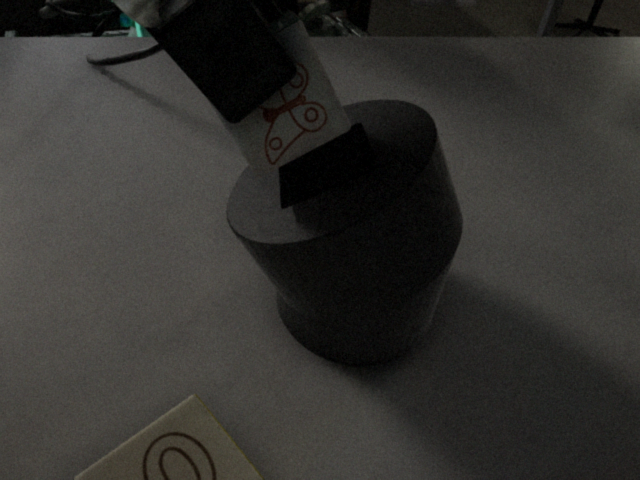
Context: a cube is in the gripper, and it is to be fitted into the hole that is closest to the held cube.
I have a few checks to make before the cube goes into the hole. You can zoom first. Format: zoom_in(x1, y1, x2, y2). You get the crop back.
zoom_in(210, 70, 400, 260)
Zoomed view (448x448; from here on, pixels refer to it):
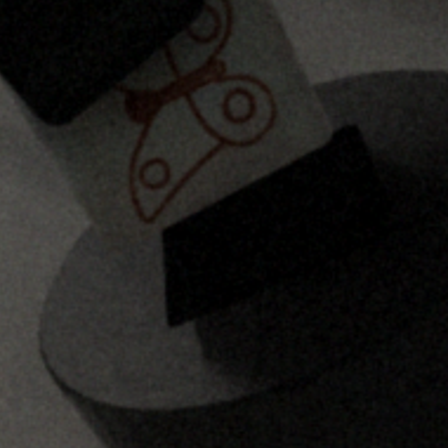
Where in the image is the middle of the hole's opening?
[267, 219]
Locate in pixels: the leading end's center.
[210, 159]
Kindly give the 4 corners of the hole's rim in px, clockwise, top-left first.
[161, 209], [356, 120], [400, 231], [167, 332]
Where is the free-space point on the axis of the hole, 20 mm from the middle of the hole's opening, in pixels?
[203, 91]
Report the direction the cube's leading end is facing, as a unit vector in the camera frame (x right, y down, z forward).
[0.44, 0.73, 0.52]
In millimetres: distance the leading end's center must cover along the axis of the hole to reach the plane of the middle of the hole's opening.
11.4 mm
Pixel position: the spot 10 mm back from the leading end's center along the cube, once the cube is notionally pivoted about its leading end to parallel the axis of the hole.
[175, 92]
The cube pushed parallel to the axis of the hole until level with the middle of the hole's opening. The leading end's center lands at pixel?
[246, 228]
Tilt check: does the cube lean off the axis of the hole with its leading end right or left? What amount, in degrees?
Right, 1 deg
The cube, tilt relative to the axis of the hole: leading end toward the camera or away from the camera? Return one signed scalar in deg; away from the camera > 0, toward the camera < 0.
-6
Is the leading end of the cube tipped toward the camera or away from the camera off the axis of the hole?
Toward
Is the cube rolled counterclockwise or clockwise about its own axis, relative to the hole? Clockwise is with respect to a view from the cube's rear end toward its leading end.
Counterclockwise
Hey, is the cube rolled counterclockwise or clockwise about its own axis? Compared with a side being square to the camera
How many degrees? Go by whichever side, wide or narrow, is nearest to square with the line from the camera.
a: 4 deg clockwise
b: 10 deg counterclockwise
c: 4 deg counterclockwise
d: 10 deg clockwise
a
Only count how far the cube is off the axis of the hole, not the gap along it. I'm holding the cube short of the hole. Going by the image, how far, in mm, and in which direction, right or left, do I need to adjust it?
3.1 mm, right
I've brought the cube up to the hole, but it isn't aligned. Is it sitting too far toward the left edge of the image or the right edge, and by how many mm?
The left edge, 3.1 mm
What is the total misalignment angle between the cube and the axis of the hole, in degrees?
6 deg
